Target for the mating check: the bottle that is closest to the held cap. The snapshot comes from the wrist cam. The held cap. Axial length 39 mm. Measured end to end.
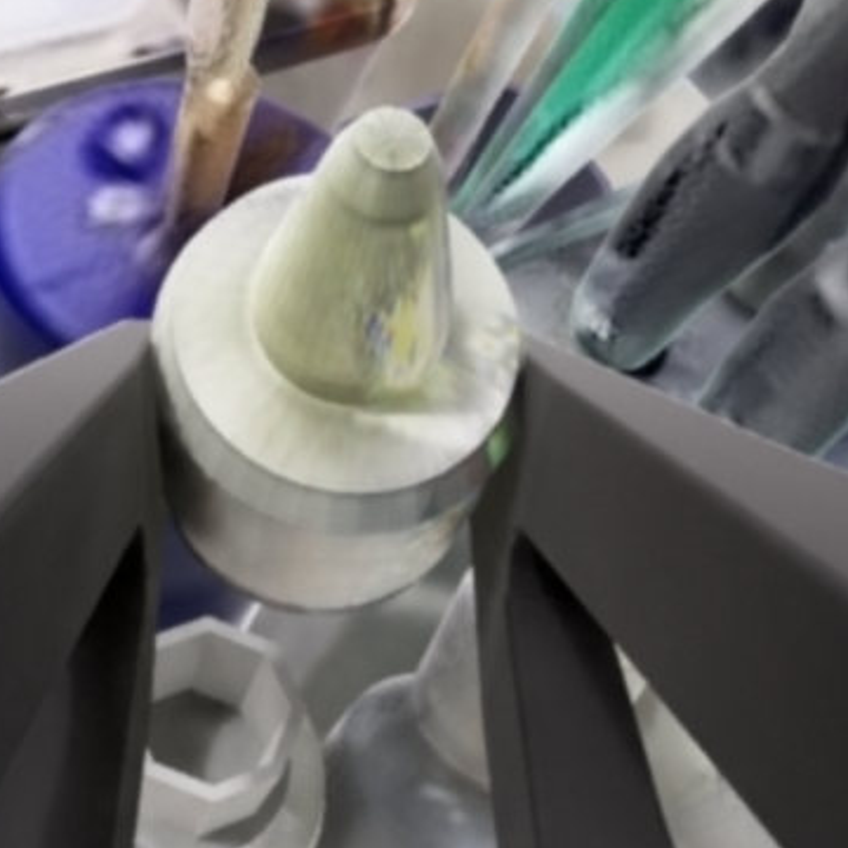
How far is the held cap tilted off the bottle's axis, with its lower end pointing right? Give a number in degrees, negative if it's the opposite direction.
4
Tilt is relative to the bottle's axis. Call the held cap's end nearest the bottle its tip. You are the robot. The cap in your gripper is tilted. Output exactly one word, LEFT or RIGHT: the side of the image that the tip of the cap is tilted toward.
RIGHT
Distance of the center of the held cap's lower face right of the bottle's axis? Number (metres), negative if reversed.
0.0004
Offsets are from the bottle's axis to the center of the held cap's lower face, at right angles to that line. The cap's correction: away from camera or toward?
Toward the camera.
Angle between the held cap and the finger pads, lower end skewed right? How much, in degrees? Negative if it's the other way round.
-1
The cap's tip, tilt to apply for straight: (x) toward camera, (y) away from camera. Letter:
x
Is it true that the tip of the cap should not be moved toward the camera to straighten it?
No
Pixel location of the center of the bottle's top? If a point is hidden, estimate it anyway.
[209, 707]
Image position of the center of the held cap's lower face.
[312, 466]
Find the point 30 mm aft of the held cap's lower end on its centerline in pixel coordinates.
[354, 240]
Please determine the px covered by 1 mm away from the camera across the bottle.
10.1
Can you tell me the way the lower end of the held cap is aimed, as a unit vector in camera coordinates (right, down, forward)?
[-0.09, 0.44, 0.89]
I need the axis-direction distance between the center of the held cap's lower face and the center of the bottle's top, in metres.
0.0331 m
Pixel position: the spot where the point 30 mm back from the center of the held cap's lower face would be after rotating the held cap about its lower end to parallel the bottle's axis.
[422, 194]
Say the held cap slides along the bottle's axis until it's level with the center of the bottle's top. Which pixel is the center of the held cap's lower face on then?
[246, 627]
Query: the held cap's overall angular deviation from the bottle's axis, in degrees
9°
